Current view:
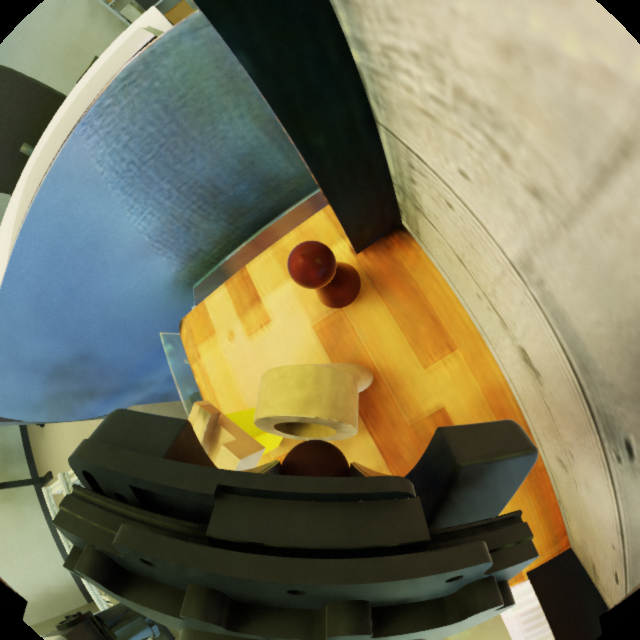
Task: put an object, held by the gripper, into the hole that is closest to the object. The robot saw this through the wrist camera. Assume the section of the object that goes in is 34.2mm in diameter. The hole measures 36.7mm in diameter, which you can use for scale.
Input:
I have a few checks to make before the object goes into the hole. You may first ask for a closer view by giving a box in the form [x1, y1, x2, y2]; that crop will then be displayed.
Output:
[210, 350, 390, 530]
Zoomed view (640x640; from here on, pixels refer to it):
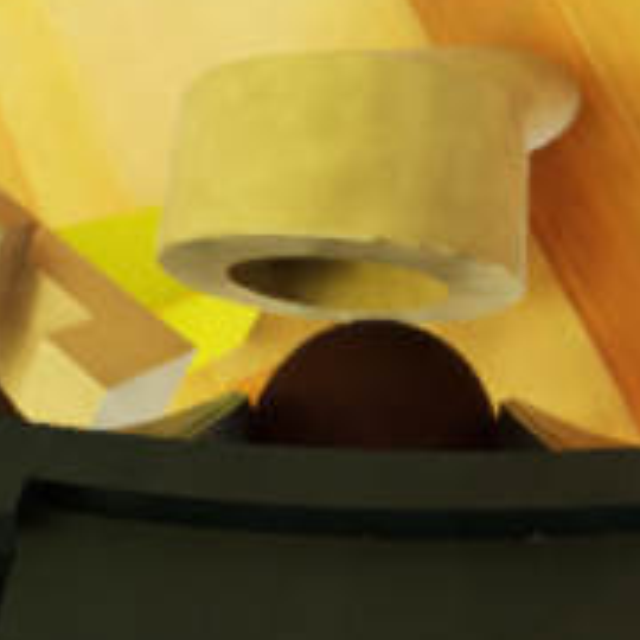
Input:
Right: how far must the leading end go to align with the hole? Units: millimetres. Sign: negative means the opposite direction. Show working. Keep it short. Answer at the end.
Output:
Leading end at (384, 320), hole at (338, 286)
Gap along the axis ≈ 5.9 mm
Pushed straight in, it lands at (387, 285)
Its miss has a component of 49.1 px right
Scale that way ≈ 6.21 px/mm
Offset = 49.1 / 6.21 = 7.9 mm
Answer: -7.9
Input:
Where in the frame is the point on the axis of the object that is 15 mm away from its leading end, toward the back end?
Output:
(377, 412)
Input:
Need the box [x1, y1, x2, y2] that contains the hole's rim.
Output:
[226, 256, 450, 311]
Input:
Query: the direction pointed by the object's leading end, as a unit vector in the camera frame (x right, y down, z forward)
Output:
[0.08, -0.82, 0.57]
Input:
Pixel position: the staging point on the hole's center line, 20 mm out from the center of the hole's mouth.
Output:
(327, 405)
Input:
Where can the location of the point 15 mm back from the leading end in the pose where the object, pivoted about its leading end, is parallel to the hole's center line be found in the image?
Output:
(377, 412)
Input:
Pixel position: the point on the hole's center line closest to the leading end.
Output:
(335, 321)
